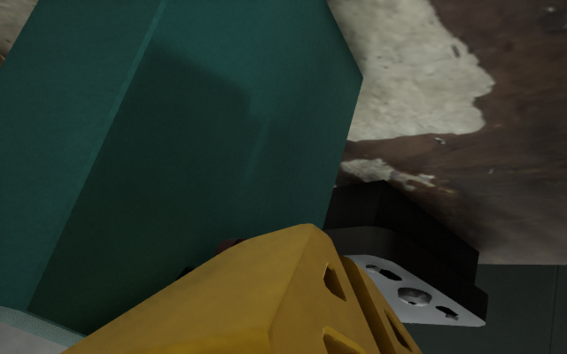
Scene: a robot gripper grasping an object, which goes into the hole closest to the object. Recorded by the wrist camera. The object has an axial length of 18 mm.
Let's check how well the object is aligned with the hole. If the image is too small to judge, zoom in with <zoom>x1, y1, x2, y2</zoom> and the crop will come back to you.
<zoom>100, 114, 340, 354</zoom>
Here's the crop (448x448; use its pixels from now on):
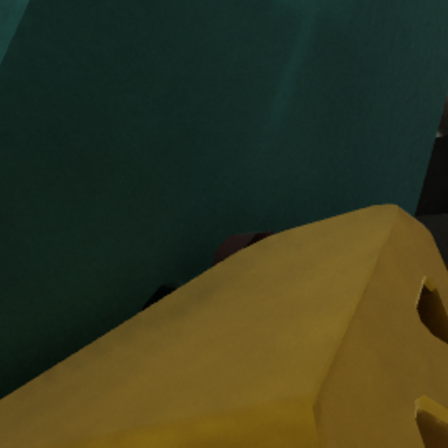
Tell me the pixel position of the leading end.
[242, 281]
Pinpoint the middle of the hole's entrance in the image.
[168, 339]
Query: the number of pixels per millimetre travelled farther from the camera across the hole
6.8
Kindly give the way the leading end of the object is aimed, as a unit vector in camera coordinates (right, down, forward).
[-0.80, 0.11, 0.59]
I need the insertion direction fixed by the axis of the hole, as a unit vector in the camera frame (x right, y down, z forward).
[-0.88, -0.06, 0.48]
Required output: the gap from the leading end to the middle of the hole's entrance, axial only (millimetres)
6
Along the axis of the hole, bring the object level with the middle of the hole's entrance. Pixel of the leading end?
[186, 273]
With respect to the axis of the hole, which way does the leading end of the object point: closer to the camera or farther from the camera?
Farther
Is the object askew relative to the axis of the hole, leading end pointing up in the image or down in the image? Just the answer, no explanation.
Down
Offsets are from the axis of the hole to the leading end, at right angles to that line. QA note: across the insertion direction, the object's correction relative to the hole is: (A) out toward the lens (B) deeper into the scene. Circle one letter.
A
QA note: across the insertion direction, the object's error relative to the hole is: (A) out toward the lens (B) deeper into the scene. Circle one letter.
B
